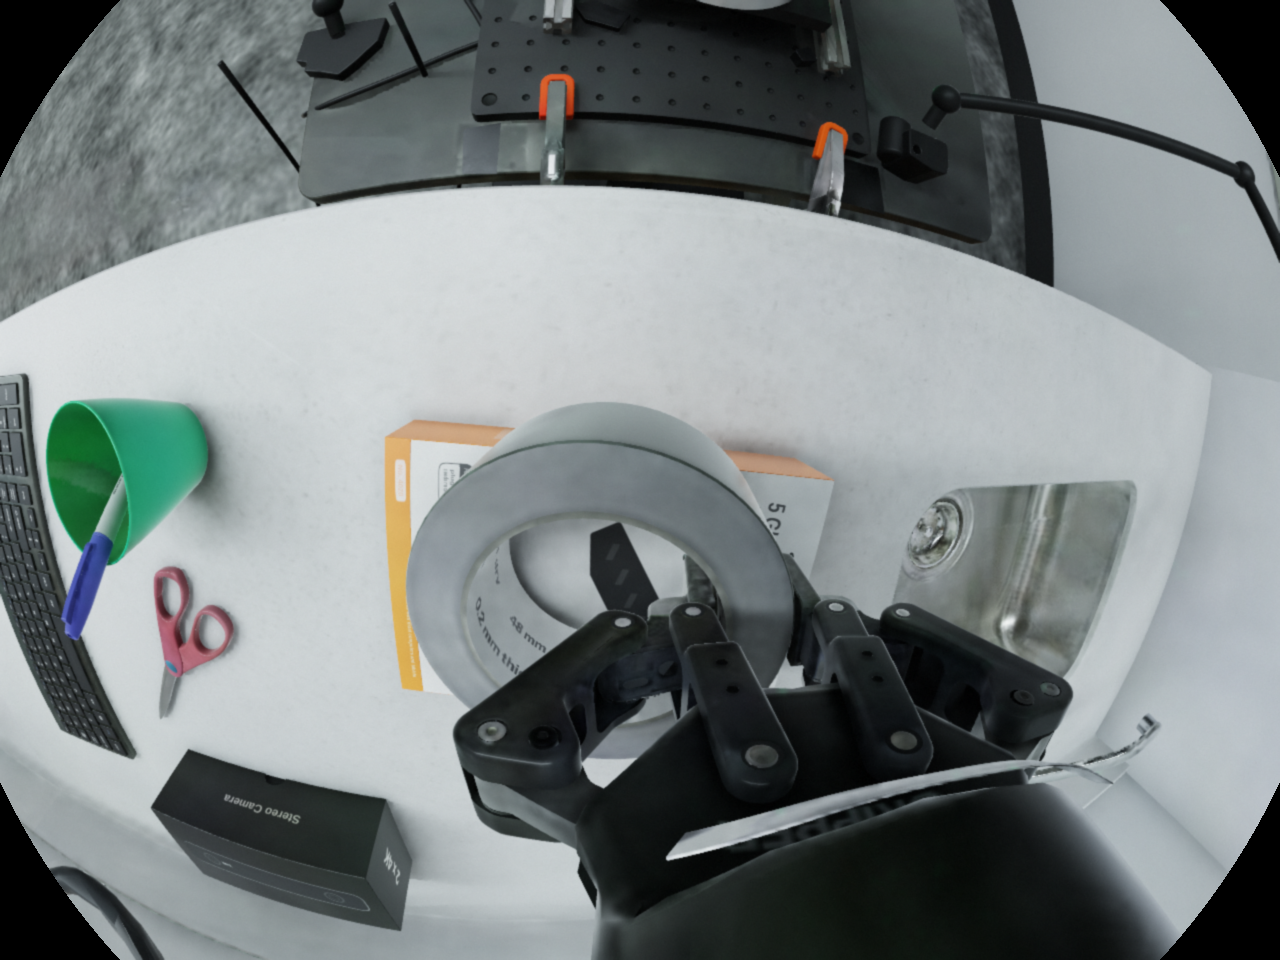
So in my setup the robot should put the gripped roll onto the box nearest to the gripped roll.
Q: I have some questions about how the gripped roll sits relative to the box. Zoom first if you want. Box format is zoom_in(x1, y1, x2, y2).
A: zoom_in(140, 100, 930, 890)
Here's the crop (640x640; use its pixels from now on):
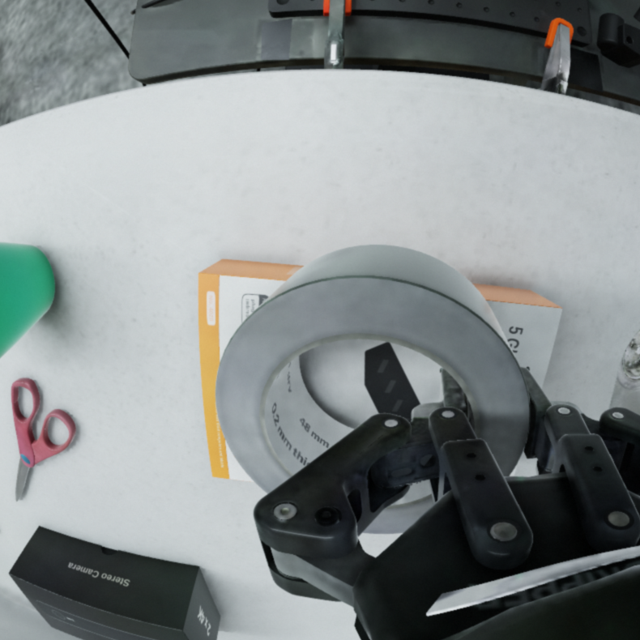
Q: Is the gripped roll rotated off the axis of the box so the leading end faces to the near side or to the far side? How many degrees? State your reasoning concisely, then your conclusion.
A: Leading end at [378, 369]
30 mm back along its center line: [372, 405]
If it were straight, that would be at [386, 401]
The difference has a component of 2.2 px to the far side
At about 2.15 px/mm, that's 2.2 / 2.15 = 1.0 mm
Its rear end leans asin(1.0 / 30) = 2° that way, so its leading end points to the near side
Answer: near side, 2°
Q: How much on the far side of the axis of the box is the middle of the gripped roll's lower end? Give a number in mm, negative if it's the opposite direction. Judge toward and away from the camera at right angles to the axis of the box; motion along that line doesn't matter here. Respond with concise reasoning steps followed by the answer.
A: Leading end at [378, 369], box at [377, 403]
Gap along the axis ≈ 17.6 mm
Pushed straight on, it lands at [375, 354]
Its miss has a component of 48.9 px to the near side
Scale that way ≈ 1.7 px/mm
Offset = 48.9 / 1.7 = 28.8 mm
Answer: -28.8
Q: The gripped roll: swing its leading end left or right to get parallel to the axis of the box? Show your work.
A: Leading end at [378, 369]
30 mm back along its center line: [372, 405]
If it were straight, that would be at [386, 401]
The difference has a component of 14.2 px left
At about 2.51 px/mm, that's 14.2 / 2.51 = 5.7 mm
Its rear end leans asin(5.7 / 30) = 11° that way, so its leading end points right
Answer: left
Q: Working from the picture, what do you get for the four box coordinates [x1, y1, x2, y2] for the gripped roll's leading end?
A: [259, 245, 504, 462]
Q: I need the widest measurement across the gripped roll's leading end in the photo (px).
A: 245 px
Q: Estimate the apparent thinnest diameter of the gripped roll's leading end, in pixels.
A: 216 px
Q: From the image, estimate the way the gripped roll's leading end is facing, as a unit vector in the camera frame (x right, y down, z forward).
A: [0.03, -0.34, 0.94]
